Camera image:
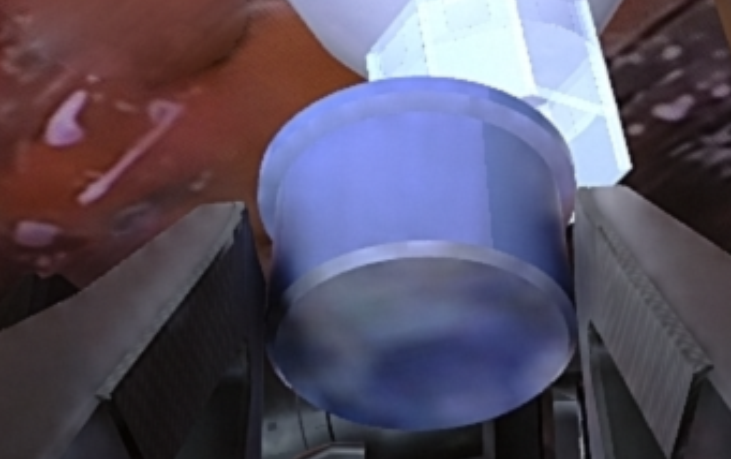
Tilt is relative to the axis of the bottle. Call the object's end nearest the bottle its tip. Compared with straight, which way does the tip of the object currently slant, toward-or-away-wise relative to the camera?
Away from the camera
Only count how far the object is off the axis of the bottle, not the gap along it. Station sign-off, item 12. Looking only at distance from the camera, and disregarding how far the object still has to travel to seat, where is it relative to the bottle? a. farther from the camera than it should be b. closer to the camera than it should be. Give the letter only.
b
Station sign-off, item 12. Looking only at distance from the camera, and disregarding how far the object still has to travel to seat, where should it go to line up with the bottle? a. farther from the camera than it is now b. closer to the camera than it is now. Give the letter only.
a
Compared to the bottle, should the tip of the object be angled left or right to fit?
Left.
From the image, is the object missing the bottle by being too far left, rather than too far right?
Yes
